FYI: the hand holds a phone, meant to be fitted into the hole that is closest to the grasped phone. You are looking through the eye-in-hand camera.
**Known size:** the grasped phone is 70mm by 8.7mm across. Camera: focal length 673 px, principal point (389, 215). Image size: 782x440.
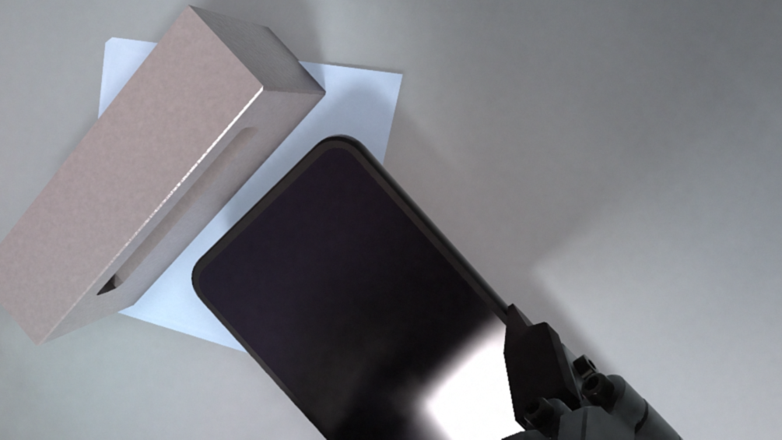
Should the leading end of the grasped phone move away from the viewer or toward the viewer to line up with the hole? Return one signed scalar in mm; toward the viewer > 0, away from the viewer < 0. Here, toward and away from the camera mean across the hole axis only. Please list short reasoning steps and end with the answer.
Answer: Leading end at (258, 201), hole at (176, 214)
Gap along the axis ≈ 13.8 mm
Pushed straight in, it lands at (227, 167)
Its miss has a component of 2.5 px toward the viewer
Scale that way ≈ 0.98 px/mm
Offset = 2.5 / 0.98 = 2.6 mm
Answer: -2.6

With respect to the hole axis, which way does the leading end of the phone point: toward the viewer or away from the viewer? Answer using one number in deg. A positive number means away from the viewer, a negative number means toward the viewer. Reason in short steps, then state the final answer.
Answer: If it were straight, the phone would be seen about 77° from end-on
It's seen about 82° from end-on
Its rear end leans 82 - 77 = 5° away from the viewer, so its leading end points toward the viewer
Answer: -5

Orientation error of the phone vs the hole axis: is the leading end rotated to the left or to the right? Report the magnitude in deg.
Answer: 0°

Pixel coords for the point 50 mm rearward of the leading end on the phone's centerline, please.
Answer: (371, 327)

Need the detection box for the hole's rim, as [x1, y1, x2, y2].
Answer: [93, 126, 262, 297]

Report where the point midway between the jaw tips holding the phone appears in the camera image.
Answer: (426, 374)

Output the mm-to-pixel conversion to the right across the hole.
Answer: 3.5

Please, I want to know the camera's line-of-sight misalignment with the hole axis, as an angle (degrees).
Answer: 74°
